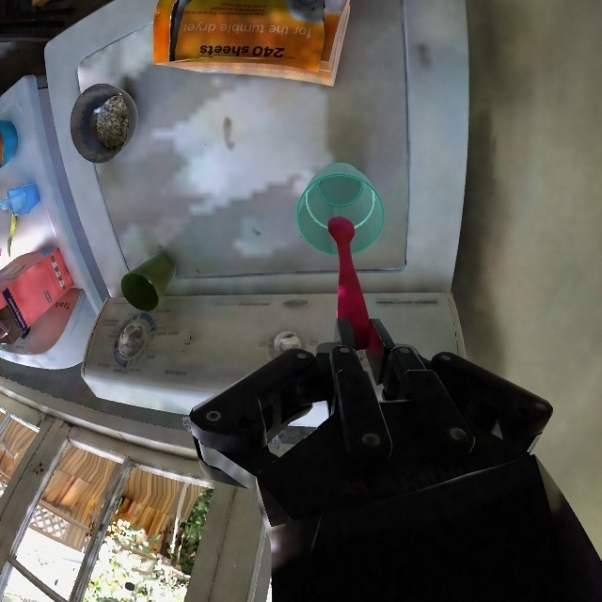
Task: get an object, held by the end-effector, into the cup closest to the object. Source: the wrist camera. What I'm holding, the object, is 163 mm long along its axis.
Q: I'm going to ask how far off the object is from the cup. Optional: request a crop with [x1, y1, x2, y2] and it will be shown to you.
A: [260, 130, 400, 270]
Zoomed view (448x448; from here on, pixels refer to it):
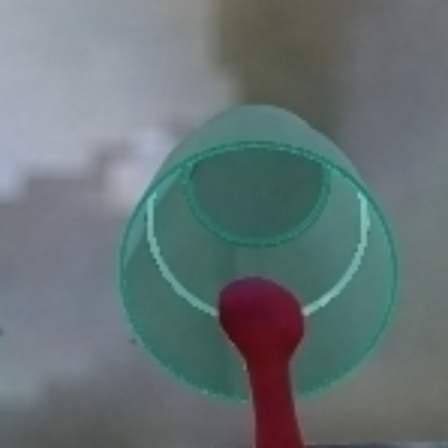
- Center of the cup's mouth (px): x=258, y=278
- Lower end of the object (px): x=257, y=279
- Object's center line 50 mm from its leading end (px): x=268, y=362
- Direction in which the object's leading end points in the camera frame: [0.05, -0.67, 0.74]
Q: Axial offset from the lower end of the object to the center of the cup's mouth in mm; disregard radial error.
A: Hard to tell at this size: roughly 0 to 15 mm. A closer look would help.
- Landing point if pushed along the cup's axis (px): x=257, y=278
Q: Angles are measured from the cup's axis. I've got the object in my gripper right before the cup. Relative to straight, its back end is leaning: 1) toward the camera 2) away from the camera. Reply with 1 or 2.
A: 2
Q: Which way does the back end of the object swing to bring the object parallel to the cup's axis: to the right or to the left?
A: Left
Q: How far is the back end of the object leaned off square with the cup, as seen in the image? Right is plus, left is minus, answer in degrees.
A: 4°
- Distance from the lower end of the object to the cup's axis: 0.1 mm
